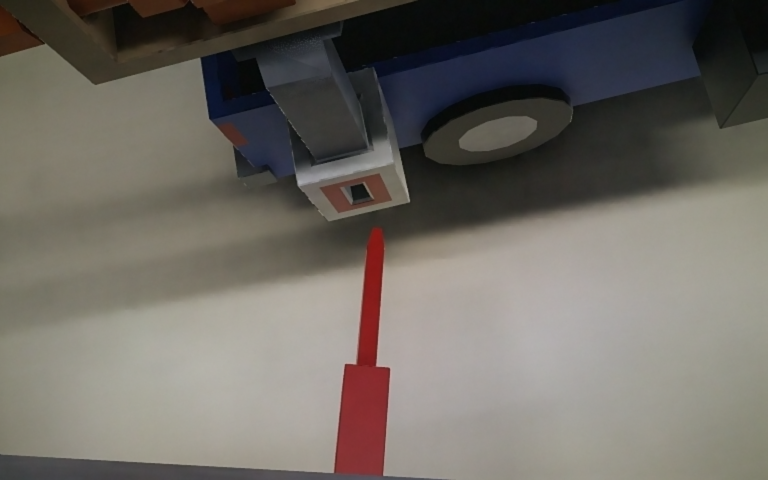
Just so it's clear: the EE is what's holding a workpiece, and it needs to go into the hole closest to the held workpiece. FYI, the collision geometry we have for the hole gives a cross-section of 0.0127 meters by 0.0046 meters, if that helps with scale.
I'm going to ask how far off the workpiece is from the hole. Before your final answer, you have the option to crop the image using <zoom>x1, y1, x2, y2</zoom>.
<zoom>240, 150, 470, 380</zoom>
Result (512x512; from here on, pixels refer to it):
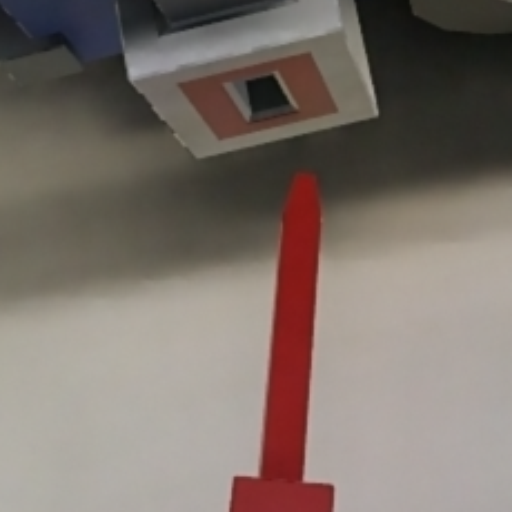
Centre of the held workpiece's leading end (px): [303, 186]
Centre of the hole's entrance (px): [261, 97]
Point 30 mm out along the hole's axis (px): [313, 371]
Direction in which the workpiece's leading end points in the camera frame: [0.07, -0.88, 0.48]
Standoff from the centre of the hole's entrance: 10.5 mm
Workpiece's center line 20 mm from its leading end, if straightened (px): [339, 371]
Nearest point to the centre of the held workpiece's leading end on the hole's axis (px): [279, 190]
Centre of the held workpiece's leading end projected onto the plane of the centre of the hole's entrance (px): [285, 92]

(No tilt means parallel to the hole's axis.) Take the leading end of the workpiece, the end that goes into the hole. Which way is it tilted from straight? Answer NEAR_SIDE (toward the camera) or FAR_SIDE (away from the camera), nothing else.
FAR_SIDE

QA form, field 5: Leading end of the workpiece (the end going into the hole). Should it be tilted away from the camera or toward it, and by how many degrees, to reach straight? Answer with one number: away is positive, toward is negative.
-14°

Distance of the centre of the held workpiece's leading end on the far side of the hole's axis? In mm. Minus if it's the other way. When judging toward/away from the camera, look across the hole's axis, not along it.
0.0

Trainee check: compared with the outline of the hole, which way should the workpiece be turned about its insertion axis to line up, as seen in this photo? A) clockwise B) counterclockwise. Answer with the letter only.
B

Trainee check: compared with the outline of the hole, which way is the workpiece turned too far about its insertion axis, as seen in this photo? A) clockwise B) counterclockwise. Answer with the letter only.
A

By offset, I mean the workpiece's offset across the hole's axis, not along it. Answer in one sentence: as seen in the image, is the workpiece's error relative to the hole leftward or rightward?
Its error is rightward.
